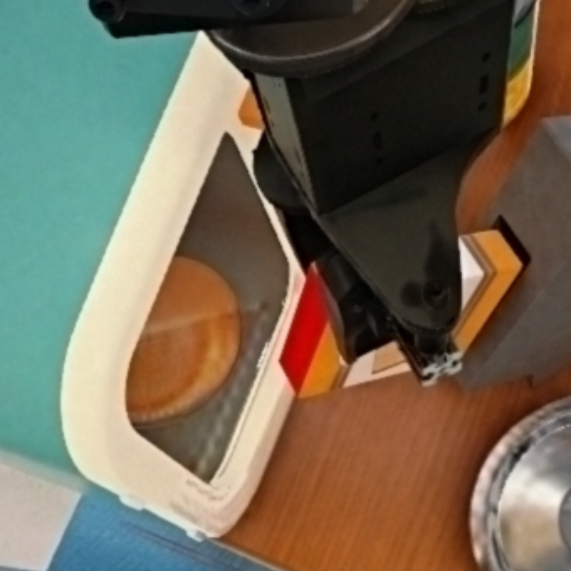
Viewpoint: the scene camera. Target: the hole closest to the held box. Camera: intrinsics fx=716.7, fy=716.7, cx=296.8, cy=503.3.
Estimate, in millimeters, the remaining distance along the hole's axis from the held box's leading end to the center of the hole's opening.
0.4 mm

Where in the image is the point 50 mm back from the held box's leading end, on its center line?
(363, 322)

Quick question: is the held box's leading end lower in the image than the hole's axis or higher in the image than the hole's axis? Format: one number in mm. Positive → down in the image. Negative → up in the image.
+2.5

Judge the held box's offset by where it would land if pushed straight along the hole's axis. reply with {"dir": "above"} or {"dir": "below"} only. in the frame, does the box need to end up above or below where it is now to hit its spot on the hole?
{"dir": "above"}

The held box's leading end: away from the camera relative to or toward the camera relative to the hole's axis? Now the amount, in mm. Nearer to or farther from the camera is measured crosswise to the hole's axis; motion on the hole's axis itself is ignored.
away, 0.1 mm

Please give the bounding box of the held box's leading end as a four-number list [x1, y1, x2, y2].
[441, 227, 526, 357]

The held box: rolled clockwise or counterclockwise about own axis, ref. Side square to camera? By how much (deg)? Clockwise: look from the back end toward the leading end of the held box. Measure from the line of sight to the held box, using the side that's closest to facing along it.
counterclockwise, 35 degrees

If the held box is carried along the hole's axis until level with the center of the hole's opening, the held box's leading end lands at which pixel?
(480, 296)

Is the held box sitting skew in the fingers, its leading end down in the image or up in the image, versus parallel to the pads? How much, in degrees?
0 degrees

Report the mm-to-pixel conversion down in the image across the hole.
2.9

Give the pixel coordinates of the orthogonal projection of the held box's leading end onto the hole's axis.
(479, 290)

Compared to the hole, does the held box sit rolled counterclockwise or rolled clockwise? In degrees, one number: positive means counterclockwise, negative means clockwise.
+1

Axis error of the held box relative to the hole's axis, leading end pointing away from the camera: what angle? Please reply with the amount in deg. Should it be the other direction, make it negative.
-1

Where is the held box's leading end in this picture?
(480, 297)

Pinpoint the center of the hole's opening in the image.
(480, 289)

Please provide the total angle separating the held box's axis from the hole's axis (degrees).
1 degree
